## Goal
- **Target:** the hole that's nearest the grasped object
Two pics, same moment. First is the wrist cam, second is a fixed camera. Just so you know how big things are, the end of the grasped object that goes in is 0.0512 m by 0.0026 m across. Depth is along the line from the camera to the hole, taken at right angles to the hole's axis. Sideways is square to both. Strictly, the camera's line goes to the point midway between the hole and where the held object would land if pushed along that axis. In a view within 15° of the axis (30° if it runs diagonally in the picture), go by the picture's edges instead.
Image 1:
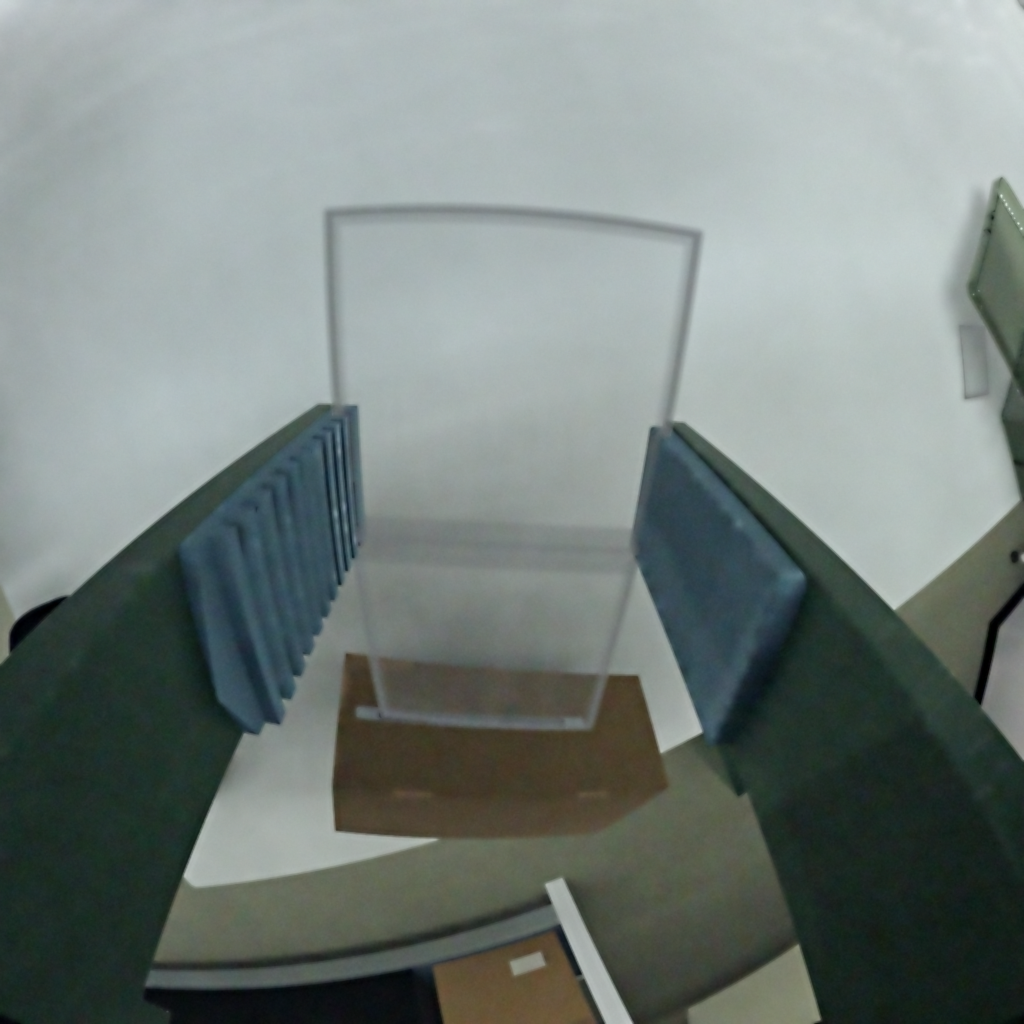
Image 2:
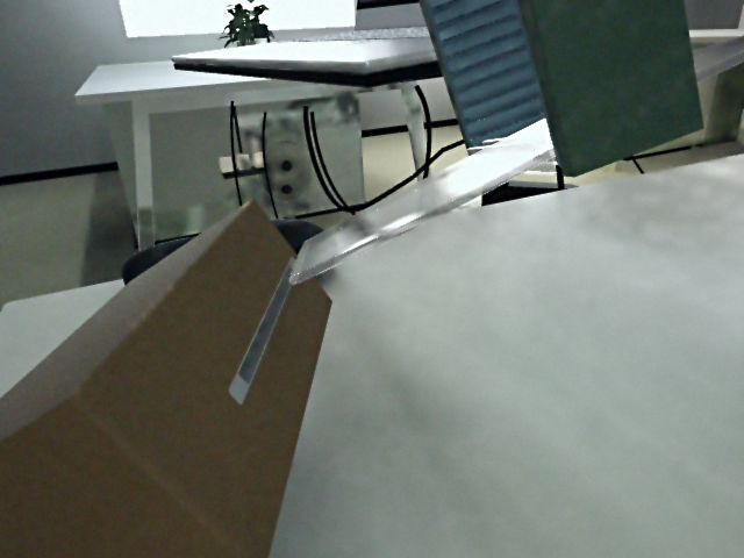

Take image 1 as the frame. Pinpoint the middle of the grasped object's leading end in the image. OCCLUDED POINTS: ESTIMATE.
(486, 725)

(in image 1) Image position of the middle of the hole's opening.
(475, 721)

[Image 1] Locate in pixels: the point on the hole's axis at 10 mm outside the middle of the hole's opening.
(484, 704)

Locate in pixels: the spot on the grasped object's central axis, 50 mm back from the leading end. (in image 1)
(494, 563)

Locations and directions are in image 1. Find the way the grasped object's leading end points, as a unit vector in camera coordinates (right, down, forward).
[-0.06, 0.85, 0.53]

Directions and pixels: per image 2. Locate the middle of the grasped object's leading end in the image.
(298, 259)

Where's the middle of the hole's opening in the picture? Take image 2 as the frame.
(272, 313)

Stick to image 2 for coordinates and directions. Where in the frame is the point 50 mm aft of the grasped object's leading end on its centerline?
(496, 160)

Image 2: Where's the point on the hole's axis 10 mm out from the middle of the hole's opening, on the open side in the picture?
(306, 293)

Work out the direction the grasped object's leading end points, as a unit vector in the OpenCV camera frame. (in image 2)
[-0.90, 0.45, 0.02]

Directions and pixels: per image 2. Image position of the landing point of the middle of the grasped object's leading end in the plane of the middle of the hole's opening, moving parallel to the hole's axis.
(253, 287)

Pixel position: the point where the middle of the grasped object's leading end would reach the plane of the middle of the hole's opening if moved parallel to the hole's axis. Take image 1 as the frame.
(474, 746)

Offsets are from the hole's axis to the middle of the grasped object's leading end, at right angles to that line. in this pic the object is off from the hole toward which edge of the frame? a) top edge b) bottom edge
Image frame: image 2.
a

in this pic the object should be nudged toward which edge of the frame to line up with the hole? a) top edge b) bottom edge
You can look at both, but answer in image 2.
b

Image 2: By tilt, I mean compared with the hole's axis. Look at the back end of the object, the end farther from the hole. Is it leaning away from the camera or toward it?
Away

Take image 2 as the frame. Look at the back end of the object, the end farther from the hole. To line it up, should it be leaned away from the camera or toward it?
Toward it

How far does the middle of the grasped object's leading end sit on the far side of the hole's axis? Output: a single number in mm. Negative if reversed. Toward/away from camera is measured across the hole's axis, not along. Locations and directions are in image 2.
-1

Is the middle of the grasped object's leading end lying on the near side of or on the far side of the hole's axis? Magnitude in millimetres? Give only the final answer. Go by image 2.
Near side, 1 mm

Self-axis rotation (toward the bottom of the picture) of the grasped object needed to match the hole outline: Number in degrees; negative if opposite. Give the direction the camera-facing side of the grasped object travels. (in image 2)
8

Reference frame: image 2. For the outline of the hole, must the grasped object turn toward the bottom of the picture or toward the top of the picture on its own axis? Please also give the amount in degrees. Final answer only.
Down, 8°

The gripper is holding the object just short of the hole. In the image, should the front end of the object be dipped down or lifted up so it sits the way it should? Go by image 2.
down

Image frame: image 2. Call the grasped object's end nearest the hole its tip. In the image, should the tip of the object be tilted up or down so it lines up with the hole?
down

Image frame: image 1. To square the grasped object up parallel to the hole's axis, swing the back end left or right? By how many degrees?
Right, 14°

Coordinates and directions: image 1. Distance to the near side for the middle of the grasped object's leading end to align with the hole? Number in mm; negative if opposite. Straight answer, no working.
-7

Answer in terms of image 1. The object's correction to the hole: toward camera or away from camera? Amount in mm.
Away from camera, 7 mm.
